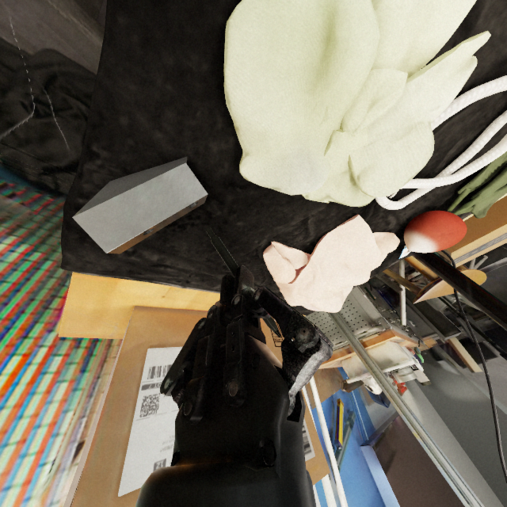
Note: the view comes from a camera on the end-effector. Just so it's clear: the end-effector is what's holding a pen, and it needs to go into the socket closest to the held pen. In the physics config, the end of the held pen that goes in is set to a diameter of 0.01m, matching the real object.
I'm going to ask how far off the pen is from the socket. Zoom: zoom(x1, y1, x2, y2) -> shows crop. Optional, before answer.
zoom(170, 180, 270, 280)
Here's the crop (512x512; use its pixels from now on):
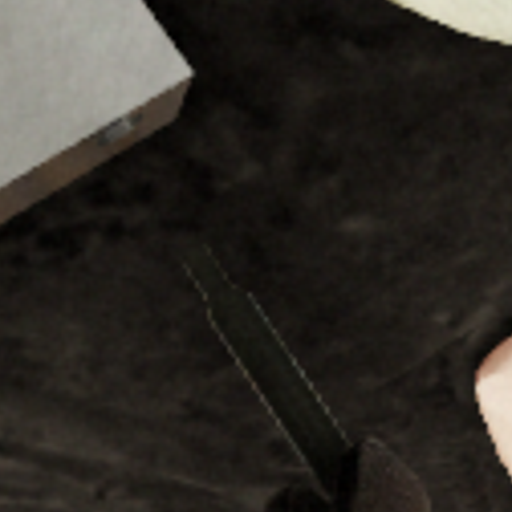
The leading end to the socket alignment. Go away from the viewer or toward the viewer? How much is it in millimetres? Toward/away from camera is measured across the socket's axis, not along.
Can't tell exactly from this view: probably between 12.0 mm toward and 4.0 mm away. I'd look again from closer, or from another side.
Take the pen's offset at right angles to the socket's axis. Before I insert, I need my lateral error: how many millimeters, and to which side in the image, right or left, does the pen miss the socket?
3.2 mm, left
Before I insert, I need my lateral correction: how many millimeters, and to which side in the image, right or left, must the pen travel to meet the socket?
3.2 mm, right
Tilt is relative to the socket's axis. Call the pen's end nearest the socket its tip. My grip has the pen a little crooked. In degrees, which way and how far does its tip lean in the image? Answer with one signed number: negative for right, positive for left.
-3°
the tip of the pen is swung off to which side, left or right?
right
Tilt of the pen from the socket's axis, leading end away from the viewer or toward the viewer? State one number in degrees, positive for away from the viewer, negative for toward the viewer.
8
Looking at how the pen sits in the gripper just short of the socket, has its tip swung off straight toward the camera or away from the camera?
Its tip has swung 8° away from the camera.
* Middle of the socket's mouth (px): [120, 129]
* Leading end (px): [193, 253]
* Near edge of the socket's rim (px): [117, 124]
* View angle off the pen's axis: 78°
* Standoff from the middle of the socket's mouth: 27.1 mm
